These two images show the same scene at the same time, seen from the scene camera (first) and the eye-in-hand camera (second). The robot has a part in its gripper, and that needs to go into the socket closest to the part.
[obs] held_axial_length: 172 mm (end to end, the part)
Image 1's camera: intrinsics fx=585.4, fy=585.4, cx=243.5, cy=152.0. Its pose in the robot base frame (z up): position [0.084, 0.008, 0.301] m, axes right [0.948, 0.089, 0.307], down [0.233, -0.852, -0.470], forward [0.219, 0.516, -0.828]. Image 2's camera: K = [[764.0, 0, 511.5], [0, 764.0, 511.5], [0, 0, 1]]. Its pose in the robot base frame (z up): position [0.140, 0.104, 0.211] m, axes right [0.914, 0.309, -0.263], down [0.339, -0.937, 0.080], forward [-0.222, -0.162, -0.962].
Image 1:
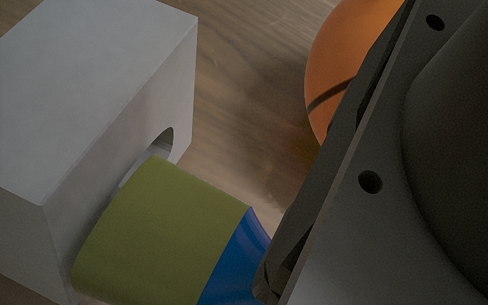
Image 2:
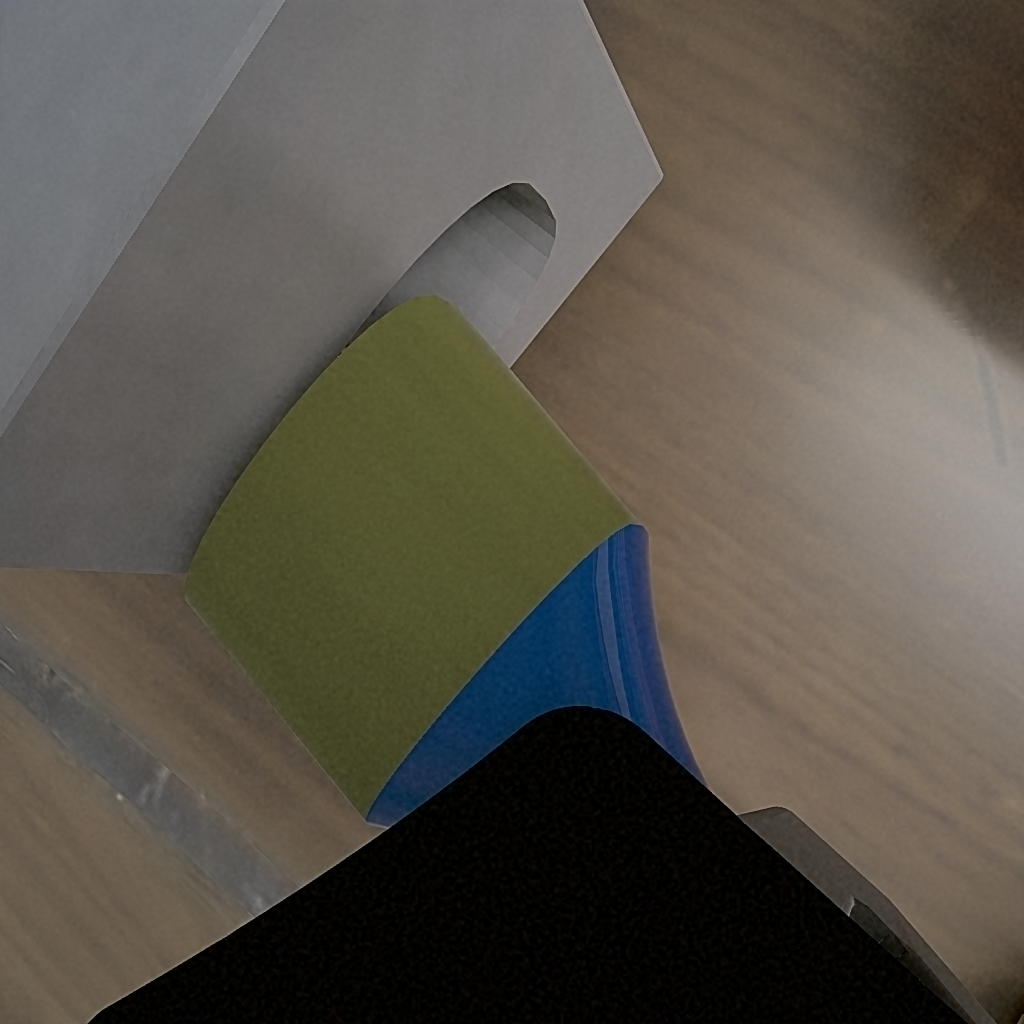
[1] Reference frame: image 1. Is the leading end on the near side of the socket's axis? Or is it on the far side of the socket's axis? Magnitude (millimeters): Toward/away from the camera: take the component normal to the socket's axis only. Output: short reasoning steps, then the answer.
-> Image 1: leading end at [119, 219], socket at [135, 186]
Image 2: leading end at [333, 467], socket at [418, 359]
Let g be the gap along the axis, d the offset away from image 1's camera, and s the offset downward in image 1
s ≈ 12.5 mm
In image 1 it looks -0.2 mm out along the axis: 0.95 g + 0.32 d - 0.01 s = -0.2
In image 2 it looks 18.4 mm across the axis (down is positive): -0.59 d + 0.81 s = 18.4
Solving: g = 4.6 mm, d = -14.0 mm
Answer: near side, 14.0 mm
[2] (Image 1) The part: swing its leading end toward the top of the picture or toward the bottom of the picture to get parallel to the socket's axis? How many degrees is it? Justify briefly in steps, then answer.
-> Leading end at [119, 219]
30 mm back along its center line: [200, 254]
If it were straight, that would be at [199, 258]
The difference has a component of 3.9 px toward the top of the picture
At about 3.17 px/mm, that's 3.9 / 3.17 = 1.2 mm
Its tail end leans asin(1.2 / 30) = 2° that way, so its leading end points toward the bottom of the picture
Answer: up, 2 degrees
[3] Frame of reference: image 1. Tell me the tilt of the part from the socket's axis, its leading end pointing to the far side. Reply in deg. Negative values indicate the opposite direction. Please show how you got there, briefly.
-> If it were straight, the part would be seen about 71° from end-on
It's seen about 69° from end-on
Its tail end leans 71 - 69 = 2° to the near side, so its leading end points to the far side
Answer: 2
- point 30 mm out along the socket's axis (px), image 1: [210, 221]
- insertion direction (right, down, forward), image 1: [-0.90, -0.40, 0.18]
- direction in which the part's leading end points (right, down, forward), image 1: [-0.91, -0.35, 0.21]
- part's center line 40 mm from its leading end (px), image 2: [528, 683]
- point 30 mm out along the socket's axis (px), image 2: [562, 497]
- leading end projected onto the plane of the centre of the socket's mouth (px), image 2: [314, 445]
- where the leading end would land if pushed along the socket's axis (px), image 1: [106, 213]
